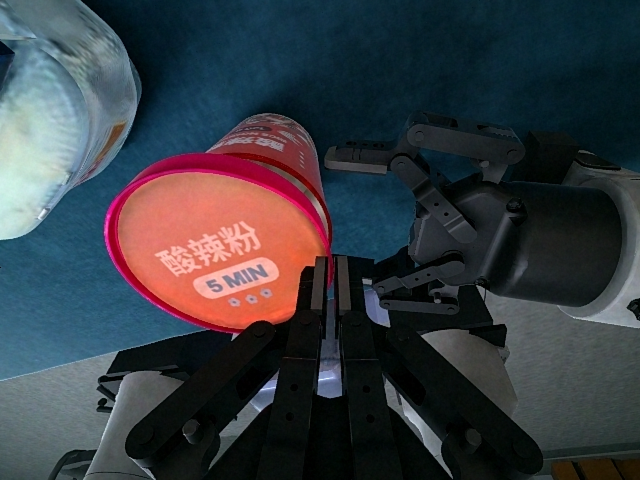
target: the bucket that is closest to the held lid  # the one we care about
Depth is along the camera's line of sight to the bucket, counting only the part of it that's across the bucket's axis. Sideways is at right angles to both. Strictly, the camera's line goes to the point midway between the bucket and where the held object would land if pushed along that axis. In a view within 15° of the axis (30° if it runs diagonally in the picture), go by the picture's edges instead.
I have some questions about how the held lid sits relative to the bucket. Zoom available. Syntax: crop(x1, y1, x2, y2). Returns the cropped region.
crop(20, 0, 400, 380)
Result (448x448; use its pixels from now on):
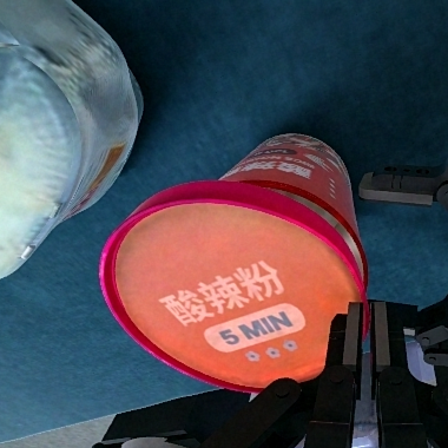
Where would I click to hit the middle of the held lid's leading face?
(246, 298)
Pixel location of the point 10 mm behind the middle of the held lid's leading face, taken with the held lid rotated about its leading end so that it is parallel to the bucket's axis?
(241, 312)
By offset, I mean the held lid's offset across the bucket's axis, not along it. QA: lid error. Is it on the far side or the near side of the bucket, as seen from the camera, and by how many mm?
Near side, 4.1 mm
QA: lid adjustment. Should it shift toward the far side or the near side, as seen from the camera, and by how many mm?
Far side, 4.1 mm
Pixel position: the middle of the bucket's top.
(268, 278)
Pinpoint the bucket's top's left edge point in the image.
(162, 244)
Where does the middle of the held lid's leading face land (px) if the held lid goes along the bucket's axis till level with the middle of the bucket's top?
(257, 268)
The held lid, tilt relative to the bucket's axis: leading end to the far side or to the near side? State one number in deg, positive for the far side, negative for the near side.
1
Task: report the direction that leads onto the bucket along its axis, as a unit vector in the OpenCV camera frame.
[0.02, -0.63, 0.78]
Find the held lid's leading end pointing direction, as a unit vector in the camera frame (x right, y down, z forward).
[0.02, -0.62, 0.79]
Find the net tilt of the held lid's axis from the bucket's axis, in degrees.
1
